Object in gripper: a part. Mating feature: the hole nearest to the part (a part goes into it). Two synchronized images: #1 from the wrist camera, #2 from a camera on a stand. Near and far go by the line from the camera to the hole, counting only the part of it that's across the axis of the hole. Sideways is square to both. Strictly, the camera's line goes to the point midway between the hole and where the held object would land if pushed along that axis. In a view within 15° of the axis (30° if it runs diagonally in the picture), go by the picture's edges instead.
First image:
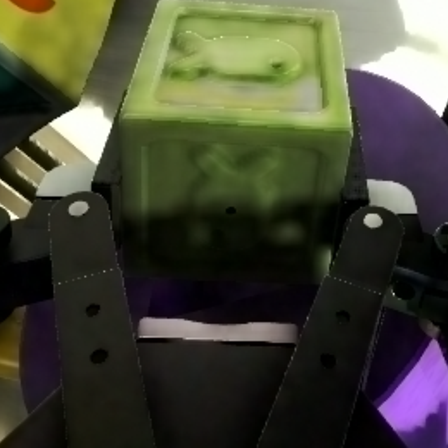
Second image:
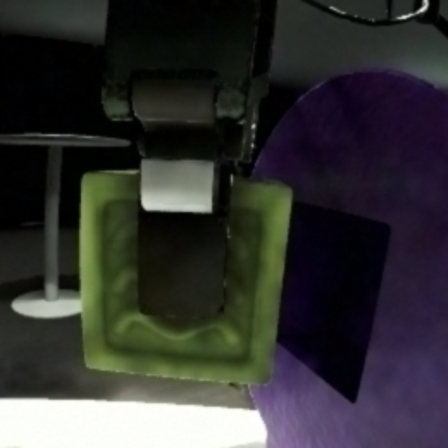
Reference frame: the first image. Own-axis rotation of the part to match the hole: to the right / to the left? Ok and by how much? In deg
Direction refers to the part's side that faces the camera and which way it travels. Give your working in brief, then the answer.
Across its leading end, its midline runs from (141, 198) to (321, 207)
Matched to the hole, that would run from (141, 199) to (321, 207)
So it's rolled about 0°
Answer: 0 deg

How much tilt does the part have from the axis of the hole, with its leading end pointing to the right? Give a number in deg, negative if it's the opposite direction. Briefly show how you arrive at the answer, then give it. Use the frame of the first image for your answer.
Leading end at (232, 203)
50 mm back along its center line: (243, 67)
If it were straight, that would be at (160, 78)
The difference has a component of 76.2 px to the right
At about 3.87 px/mm, that's 76.2 / 3.87 = 19.7 mm
Its rear end leans asin(19.7 / 50) = 23° that way, so its leading end points to the left
Answer: -23

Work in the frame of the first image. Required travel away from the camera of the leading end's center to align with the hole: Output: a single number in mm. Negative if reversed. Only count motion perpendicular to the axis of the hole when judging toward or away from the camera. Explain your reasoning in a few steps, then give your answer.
The first image: leading end at (232, 203), hole at (239, 220)
The second image: leading end at (276, 269), hole at (320, 292)
Let g be the gap along the axis, d the offset away from the first image's camera, and s the offset to the right in the first image
s ≈ 0.9 mm
In the first image it looks 5.2 mm out along the axis: 0.72 g + 0.69 d = 5.2
In the second image it looks -7.7 mm across the axis (down is positive): 0.99 d + 0.14 s = -7.7
Solving: g = 14.8 mm, d = -7.9 mm
Answer: 7.9
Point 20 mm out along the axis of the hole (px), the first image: (214, 178)
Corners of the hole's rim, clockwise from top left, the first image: (173, 178), (316, 136), (325, 276), (145, 324)
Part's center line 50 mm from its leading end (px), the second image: (121, 256)
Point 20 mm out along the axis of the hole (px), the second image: (265, 294)
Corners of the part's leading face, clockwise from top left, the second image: (281, 181), (294, 186), (271, 387), (266, 320)
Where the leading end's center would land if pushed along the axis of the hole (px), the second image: (315, 269)
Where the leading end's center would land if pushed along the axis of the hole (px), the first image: (251, 235)
